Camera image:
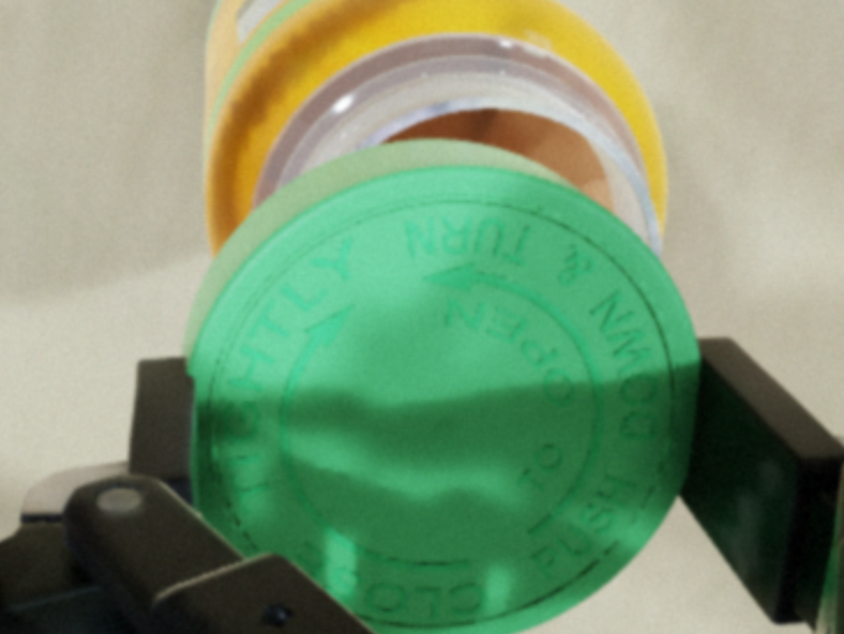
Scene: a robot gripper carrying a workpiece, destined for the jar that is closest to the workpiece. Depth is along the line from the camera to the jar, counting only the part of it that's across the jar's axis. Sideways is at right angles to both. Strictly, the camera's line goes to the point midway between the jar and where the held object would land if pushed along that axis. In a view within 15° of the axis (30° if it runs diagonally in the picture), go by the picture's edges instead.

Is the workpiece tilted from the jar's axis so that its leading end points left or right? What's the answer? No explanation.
Left
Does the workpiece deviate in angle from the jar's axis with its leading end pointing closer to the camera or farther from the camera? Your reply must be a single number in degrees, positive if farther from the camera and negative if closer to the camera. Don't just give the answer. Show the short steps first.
If it were straight, the workpiece would be seen about 29° from end-on
It's seen about 23° from end-on
Its tail end leans 29 - 23 = 6° closer to the camera, so its leading end points farther from the camera
=> 6
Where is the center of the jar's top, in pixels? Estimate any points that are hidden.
(474, 283)
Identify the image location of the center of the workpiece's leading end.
(417, 376)
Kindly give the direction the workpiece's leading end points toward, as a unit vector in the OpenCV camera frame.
[-0.02, -0.32, 0.95]
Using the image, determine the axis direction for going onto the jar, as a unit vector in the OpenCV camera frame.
[0.00, -0.43, 0.90]
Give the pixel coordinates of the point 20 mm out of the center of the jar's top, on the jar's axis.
(499, 334)
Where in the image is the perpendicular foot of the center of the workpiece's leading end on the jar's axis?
(507, 350)
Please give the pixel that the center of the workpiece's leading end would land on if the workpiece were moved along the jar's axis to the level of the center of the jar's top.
(395, 306)
